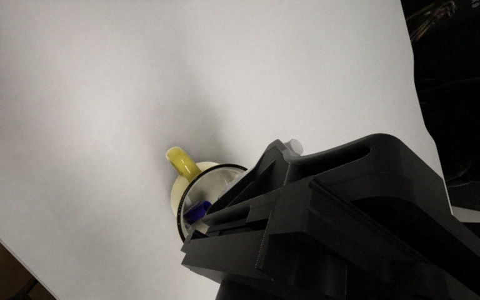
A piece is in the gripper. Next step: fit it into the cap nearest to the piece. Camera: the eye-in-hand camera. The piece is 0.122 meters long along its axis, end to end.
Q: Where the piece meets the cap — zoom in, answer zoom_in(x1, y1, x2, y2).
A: zoom_in(160, 160, 260, 260)
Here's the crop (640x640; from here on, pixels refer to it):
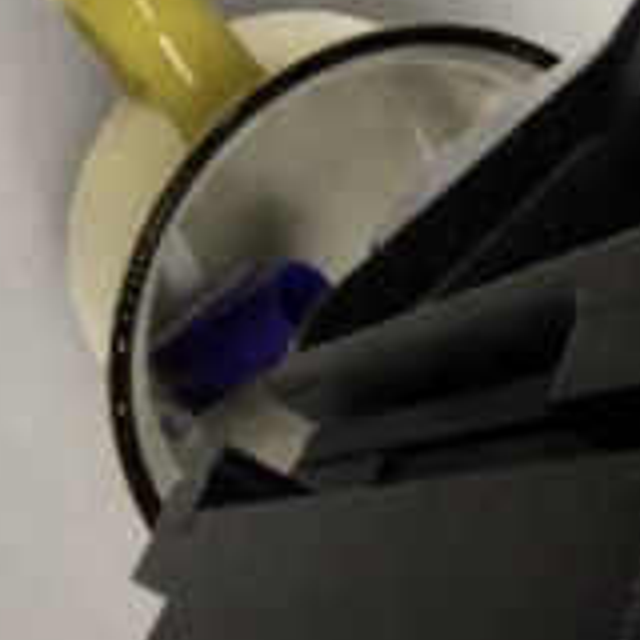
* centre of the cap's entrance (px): (305, 300)
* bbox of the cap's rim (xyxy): [276, 266, 333, 334]
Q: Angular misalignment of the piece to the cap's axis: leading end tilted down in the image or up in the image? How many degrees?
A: Can't tell exactly from this view: probably between 8° up and 26° down. I'd look again from closer, or from another side.
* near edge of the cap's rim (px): (283, 315)
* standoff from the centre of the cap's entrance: 23 mm
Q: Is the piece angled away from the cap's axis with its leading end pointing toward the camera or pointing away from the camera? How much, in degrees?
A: Hard to tell from this view: somewhere between 7° away and 40° away. A closer look or another angle would help.
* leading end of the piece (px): (373, 253)
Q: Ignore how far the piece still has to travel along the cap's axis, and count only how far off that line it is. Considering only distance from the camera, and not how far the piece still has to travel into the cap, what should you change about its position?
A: Move it farther from the camera
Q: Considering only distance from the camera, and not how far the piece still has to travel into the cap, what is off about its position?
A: It is too close to the camera
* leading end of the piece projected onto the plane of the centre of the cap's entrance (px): (296, 306)
